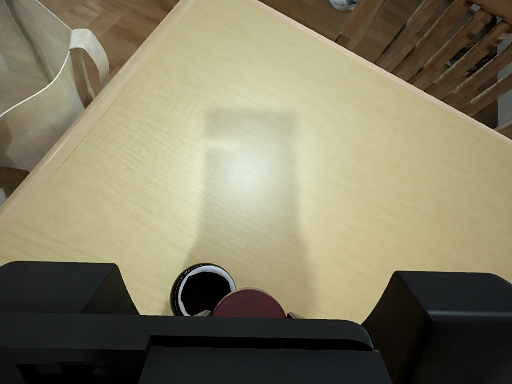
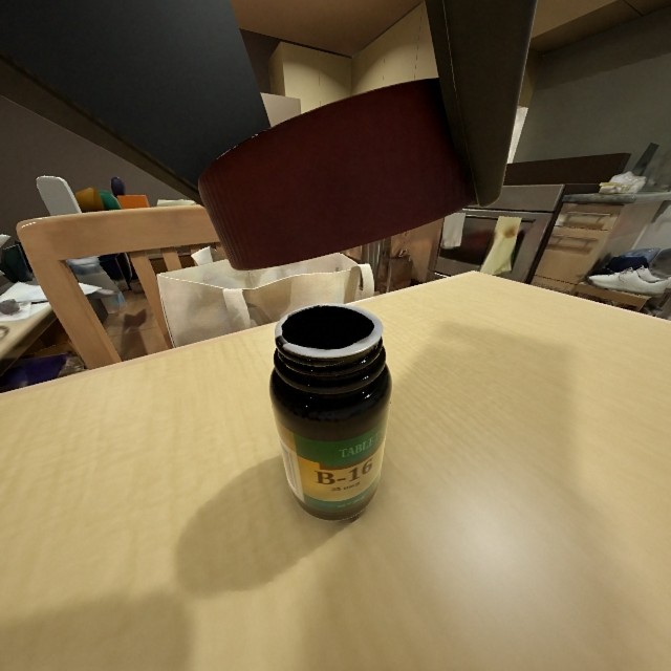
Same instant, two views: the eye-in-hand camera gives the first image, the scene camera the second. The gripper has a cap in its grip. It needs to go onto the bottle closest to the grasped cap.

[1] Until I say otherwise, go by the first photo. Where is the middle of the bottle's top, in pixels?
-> (207, 294)

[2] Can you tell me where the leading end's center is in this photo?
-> (248, 327)

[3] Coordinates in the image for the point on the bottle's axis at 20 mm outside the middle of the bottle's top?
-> (211, 293)

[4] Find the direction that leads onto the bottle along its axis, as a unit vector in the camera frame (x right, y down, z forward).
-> [-0.25, 0.36, 0.90]

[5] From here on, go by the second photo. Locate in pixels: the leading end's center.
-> (345, 229)

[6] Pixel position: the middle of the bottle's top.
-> (329, 324)

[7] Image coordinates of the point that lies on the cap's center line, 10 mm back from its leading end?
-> (330, 162)

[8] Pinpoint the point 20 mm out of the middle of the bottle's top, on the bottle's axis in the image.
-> (327, 264)

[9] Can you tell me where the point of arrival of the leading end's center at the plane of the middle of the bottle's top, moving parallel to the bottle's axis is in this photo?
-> (344, 373)

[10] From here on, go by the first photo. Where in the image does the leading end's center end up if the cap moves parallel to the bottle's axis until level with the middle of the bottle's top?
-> (236, 324)

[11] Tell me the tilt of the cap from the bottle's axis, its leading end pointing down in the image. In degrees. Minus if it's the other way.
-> -6.9

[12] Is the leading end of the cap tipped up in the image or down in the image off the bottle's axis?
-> up

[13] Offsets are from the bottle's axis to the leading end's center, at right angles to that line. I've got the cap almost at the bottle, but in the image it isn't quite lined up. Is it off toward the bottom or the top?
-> bottom

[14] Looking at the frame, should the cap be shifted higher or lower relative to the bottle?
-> Higher

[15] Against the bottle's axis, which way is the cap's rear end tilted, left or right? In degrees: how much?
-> left, 12.7°

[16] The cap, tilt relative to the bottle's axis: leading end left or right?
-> right

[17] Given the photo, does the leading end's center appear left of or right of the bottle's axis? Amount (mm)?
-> right, 19 mm

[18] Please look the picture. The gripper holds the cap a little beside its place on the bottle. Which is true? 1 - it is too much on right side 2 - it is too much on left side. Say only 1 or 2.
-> 1
